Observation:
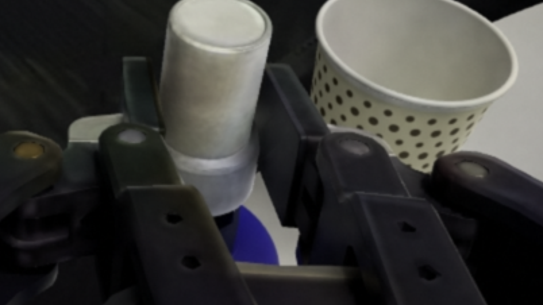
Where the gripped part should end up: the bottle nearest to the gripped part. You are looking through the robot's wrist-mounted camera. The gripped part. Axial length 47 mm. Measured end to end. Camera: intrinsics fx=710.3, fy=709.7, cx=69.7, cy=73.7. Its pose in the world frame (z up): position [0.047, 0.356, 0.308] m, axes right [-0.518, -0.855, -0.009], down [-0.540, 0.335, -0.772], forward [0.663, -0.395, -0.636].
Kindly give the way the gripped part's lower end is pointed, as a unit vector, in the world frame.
[0.01, 0.01, -1.00]

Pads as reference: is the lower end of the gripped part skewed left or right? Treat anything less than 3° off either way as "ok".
ok

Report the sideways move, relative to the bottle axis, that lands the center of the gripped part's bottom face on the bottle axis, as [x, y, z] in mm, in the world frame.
[3.3, -7.0, 0.0]

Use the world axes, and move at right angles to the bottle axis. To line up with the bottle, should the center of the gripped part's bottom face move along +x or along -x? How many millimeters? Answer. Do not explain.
+x, 3.3 mm

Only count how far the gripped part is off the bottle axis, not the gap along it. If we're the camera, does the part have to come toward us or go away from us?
away from us

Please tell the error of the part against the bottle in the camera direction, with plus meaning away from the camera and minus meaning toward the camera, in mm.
-7.3 mm

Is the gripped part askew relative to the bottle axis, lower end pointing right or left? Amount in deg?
Left, 0.9°

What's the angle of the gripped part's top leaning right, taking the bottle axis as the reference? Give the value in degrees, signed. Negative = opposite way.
+0.9
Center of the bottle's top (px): [199, 204]
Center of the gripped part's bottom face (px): [194, 172]
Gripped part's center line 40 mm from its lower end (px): [216, 45]
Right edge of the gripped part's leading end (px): [253, 183]
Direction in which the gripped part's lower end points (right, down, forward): [-0.01, 0.77, 0.64]
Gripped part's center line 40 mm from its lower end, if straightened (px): [213, 45]
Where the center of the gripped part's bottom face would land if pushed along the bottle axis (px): [186, 223]
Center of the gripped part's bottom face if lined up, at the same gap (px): [207, 154]
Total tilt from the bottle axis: 0.9°
